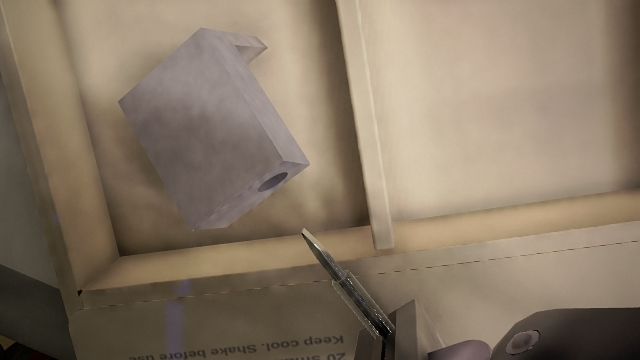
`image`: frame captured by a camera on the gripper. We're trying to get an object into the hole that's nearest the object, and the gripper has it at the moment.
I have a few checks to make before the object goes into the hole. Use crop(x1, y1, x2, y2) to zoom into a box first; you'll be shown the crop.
crop(170, 100, 430, 360)
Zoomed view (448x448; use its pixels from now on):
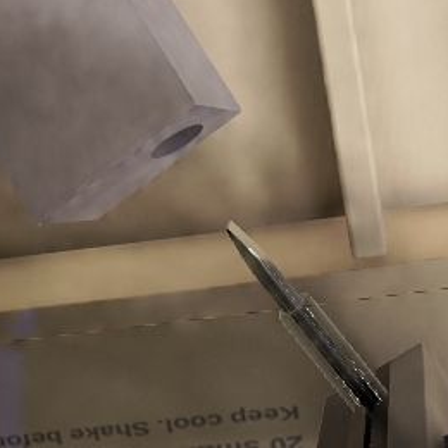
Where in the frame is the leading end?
(228, 225)
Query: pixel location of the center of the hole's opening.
(177, 141)
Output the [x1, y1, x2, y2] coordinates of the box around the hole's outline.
[151, 124, 202, 158]
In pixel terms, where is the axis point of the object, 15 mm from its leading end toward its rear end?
(302, 317)
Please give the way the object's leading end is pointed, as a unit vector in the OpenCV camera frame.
[-0.60, -0.77, -0.22]
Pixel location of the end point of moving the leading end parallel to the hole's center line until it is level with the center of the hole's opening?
(177, 141)
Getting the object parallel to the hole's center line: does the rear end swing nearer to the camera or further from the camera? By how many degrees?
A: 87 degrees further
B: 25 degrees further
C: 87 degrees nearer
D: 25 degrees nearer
D
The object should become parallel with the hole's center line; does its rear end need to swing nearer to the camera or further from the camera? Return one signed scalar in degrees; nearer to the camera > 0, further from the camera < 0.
25
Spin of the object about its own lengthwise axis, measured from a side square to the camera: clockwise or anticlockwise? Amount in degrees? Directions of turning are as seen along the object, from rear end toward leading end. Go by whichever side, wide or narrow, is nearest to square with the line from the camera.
21 degrees anticlockwise
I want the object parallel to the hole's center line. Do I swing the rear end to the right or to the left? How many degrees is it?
7 degrees left
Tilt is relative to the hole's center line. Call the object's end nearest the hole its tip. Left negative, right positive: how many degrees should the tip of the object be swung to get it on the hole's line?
7°
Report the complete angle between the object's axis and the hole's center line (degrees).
26
